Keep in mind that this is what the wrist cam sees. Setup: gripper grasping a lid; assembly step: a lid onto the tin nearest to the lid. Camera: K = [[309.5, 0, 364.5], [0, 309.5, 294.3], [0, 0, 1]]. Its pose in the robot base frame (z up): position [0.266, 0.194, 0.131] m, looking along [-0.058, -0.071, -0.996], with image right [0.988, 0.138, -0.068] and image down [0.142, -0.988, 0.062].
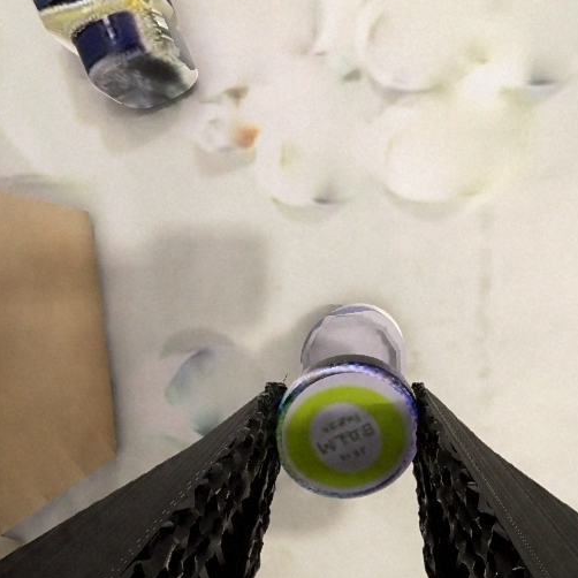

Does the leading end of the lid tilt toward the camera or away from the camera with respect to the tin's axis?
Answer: Toward

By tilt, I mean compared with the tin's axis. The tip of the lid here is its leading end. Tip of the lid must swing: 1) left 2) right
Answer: 2

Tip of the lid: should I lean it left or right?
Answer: Right.

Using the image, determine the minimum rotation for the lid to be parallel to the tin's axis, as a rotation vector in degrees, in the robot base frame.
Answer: [-5, -6, 0]

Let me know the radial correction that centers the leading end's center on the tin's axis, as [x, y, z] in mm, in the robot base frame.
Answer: [-2.7, 10.8, 0.0]

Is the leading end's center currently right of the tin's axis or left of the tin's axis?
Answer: Right

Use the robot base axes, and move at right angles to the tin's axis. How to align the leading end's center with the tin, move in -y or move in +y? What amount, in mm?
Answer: +y, 10.8 mm

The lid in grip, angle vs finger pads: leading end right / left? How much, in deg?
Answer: 0°

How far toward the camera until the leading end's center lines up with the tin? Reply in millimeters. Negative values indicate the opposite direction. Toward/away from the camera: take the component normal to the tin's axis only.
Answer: 10.2

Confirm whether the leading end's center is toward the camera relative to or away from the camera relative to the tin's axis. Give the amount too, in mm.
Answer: Away, 10.2 mm

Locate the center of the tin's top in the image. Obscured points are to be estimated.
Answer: (351, 365)

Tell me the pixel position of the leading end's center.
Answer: (348, 421)

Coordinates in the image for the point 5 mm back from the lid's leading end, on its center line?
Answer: (347, 431)

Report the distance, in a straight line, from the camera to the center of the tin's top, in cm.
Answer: 11.1 cm

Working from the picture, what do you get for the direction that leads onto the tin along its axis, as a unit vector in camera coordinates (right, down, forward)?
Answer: [0.07, -0.06, 1.00]

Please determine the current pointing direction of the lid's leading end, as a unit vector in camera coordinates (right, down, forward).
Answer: [-0.02, -0.17, 0.99]

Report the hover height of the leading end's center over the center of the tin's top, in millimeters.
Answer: 18.6 mm

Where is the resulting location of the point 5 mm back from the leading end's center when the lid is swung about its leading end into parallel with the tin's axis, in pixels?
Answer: (345, 429)

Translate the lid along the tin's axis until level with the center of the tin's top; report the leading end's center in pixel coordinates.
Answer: (354, 396)
